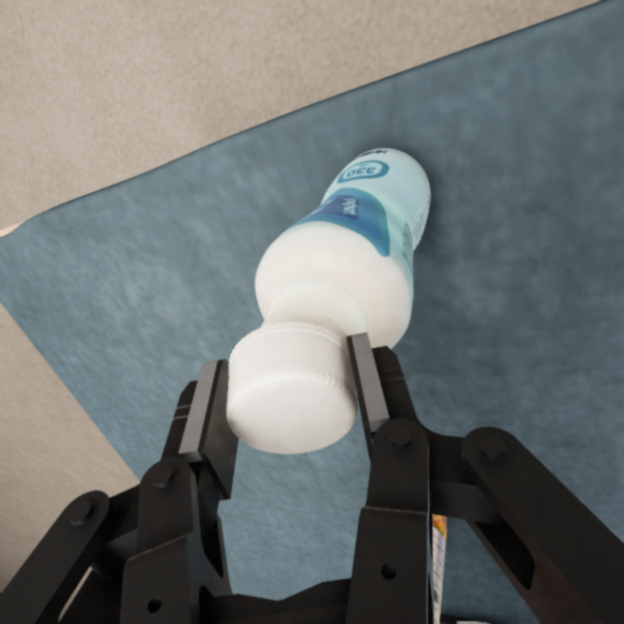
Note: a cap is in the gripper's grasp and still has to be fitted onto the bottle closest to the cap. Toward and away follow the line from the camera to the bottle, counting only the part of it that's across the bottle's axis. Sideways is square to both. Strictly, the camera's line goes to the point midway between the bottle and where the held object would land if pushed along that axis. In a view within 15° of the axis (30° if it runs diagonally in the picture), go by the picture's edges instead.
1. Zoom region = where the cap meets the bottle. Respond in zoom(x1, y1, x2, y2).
zoom(200, 260, 440, 500)
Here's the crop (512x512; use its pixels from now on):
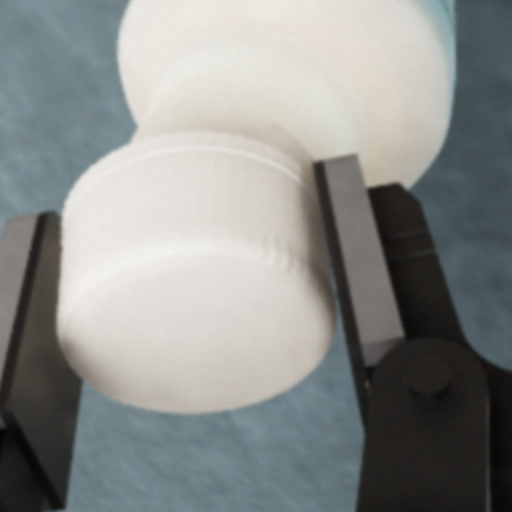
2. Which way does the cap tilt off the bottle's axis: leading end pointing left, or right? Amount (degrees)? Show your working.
Leading end at (194, 226)
20 mm back along its center line: (198, 335)
If it were straight, that would be at (145, 320)
The difference has a component of 54.8 px right
At about 7.3 px/mm, that's 54.8 / 7.3 = 7.5 mm
Its tail end leans asin(7.5 / 20) = 22° that way, so its leading end points left
=> 22 deg left
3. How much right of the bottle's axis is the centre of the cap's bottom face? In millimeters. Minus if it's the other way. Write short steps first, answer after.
Leading end at (194, 226), bottle at (225, 189)
Gap along the axis ≈ 9.9 mm
Pushed straight on, it lands at (215, 186)
Its miss has a component of 10.4 px left
Scale that way ≈ 6.17 px/mm
Offset = 10.4 / 6.17 = 1.7 mm
=> -1.7
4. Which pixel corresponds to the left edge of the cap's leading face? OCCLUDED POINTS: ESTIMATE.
(65, 200)
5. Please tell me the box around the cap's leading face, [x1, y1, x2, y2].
[62, 130, 324, 305]
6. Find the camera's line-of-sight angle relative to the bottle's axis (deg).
43
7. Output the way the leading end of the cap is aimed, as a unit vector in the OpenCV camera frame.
[-0.07, -0.66, 0.75]
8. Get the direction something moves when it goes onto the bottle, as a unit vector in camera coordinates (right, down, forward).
[0.30, -0.54, 0.78]
